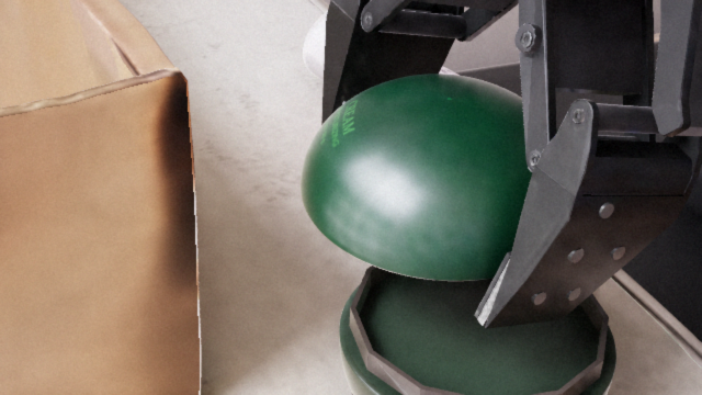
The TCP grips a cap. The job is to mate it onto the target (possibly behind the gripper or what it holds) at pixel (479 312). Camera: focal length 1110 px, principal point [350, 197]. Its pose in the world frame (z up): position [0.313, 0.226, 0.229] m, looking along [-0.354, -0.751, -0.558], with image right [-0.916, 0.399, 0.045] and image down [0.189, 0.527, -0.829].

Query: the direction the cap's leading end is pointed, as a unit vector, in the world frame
[-0.03, -0.05, -1.00]
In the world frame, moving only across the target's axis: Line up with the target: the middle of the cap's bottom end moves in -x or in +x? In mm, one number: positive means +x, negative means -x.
-3
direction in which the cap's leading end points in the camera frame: [-0.04, 0.80, 0.61]
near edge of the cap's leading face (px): [425, 282]
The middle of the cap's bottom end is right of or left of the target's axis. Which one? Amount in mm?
left, 15 mm
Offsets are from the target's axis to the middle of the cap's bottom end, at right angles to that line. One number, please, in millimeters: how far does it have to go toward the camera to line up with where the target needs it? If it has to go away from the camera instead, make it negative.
+17 mm
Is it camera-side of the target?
No.
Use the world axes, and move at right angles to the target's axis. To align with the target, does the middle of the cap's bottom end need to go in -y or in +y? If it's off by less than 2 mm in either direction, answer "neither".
+y
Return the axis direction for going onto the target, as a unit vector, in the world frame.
[0.00, 0.00, -1.00]
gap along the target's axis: 26 mm
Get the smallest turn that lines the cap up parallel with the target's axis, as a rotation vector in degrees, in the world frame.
[3, -2, 0]
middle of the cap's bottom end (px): [439, 190]
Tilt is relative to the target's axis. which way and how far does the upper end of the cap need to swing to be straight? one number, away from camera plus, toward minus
+3°
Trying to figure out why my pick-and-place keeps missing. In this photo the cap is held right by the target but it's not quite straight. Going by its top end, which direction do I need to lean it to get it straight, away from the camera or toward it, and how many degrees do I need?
Away from the camera, 3°
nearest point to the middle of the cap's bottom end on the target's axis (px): [491, 233]
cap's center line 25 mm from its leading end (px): [448, 113]
